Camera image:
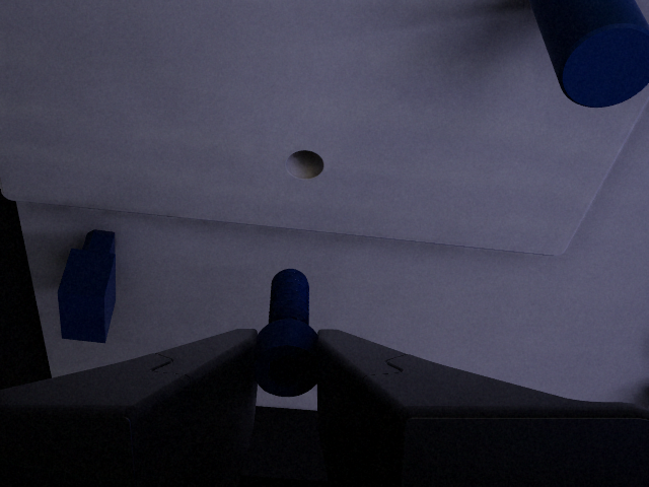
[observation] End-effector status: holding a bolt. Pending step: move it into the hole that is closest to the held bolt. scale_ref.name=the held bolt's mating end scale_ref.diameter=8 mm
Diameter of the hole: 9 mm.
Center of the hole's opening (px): (304, 165)
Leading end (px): (290, 284)
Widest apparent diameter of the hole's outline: 37 px
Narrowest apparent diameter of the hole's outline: 28 px
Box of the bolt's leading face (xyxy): [271, 268, 309, 300]
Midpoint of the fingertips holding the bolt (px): (294, 347)
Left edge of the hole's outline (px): (286, 164)
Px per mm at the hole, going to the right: 4.1
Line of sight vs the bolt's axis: 34.2°
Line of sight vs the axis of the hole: 40.7°

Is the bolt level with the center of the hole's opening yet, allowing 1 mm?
No
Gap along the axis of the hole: 0.0359 m
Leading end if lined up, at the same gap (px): (301, 276)

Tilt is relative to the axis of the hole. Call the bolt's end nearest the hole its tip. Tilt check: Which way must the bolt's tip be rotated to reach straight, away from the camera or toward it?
The tip must be rotated 15.5° toward the camera.

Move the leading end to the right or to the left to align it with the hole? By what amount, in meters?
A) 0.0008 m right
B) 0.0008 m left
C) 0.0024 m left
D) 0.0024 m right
D

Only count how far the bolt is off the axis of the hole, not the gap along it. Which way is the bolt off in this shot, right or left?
It's off to the left.

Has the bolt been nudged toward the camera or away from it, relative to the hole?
Away from it

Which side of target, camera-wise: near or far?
Far.
